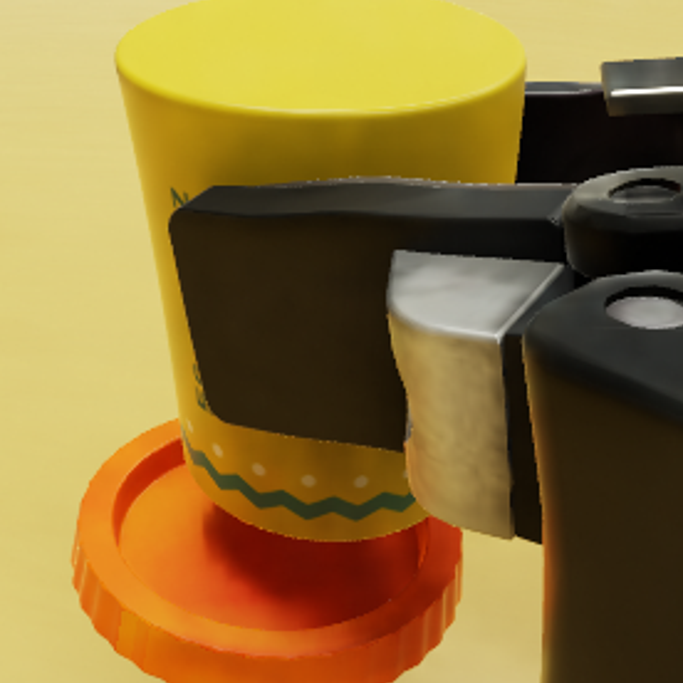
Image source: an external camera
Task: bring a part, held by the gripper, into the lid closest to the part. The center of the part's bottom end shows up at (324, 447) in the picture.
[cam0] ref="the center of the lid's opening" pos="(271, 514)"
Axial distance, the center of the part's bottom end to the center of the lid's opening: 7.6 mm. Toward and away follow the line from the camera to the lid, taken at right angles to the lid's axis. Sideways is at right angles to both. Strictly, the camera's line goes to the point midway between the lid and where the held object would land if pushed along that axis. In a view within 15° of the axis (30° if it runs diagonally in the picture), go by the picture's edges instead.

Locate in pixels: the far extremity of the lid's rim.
(279, 422)
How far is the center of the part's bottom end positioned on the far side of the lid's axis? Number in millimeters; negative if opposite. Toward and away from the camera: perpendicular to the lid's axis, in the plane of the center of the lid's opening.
3.8
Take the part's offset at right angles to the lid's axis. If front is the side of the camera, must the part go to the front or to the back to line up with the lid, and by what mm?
To the front, 3.8 mm.
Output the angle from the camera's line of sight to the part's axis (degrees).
54
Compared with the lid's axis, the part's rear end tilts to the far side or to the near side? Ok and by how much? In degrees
1° to the near side
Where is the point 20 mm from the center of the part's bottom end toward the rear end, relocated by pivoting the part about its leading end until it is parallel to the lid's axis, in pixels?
(332, 295)
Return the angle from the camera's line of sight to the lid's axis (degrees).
52
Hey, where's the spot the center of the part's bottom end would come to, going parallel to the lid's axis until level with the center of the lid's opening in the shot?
(319, 499)
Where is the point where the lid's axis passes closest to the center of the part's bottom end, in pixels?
(274, 462)
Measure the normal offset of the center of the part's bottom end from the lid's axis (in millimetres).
7.0
